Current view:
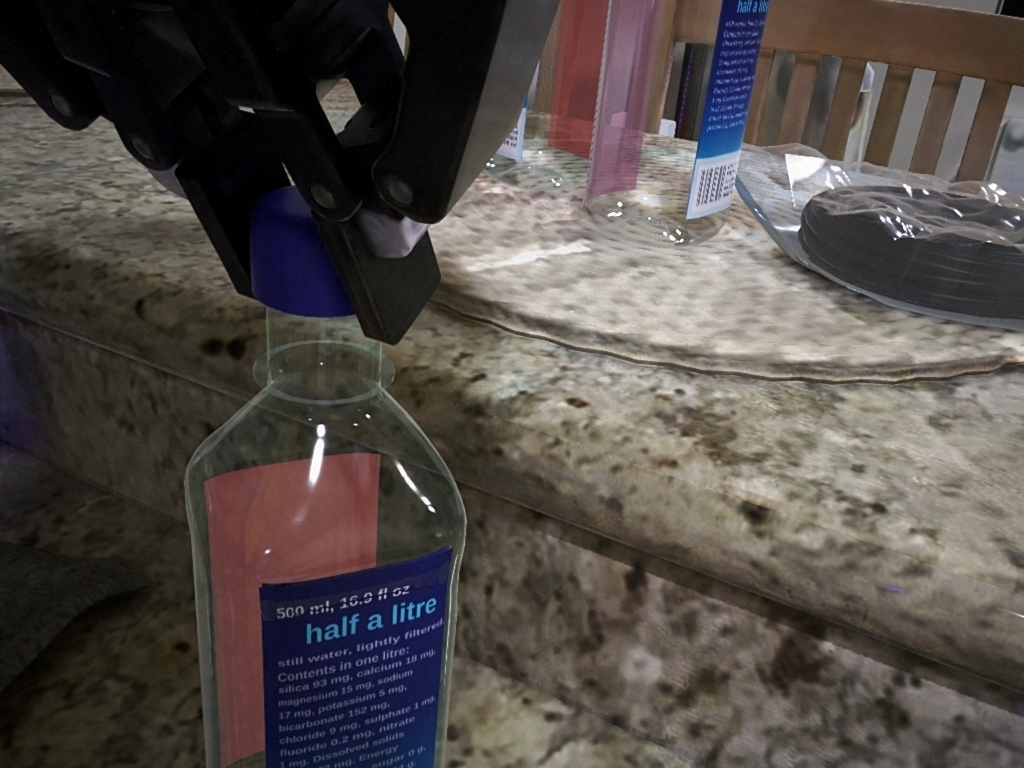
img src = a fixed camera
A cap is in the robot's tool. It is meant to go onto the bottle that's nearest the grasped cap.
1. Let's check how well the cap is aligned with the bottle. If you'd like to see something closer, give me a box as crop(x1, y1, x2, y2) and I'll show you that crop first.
crop(220, 180, 440, 400)
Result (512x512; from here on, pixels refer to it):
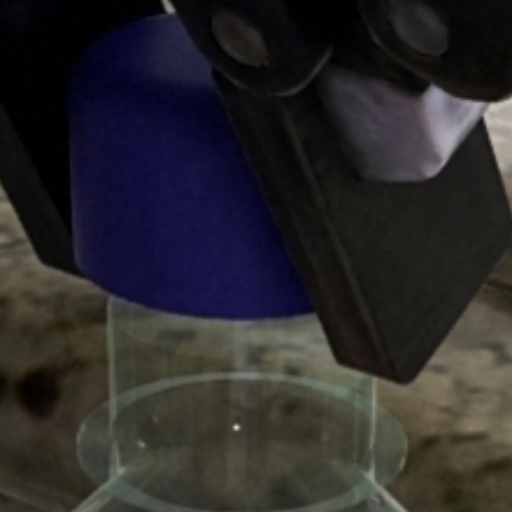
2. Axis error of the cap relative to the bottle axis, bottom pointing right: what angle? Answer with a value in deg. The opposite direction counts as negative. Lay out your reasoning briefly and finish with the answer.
Bottom at (245, 252)
10 mm back along its center line: (243, 152)
If it were straight, that would be at (246, 150)
The difference has a component of 3.2 px left
At about 11.04 px/mm, that's 3.2 / 11.04 = 0.3 mm
Its tail end leans asin(0.3 / 10) = 2° that way, so its bottom points right
Final answer: 2
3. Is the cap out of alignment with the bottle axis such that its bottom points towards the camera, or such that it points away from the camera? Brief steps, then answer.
If it were straight, the cap would be seen about 69° from end-on
It's seen about 67° from end-on
Its tail end leans 69 - 67 = 2° towards the camera, so its bottom points away from the camera
Final answer: away
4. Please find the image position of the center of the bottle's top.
(244, 307)
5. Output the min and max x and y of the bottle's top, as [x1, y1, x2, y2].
[107, 259, 378, 360]
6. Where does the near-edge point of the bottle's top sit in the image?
(244, 360)
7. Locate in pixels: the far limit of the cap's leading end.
(246, 190)
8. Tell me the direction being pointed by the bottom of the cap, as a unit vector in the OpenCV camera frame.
[-0.07, 0.87, 0.48]
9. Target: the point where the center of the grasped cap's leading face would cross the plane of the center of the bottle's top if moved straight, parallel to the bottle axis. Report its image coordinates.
(245, 305)
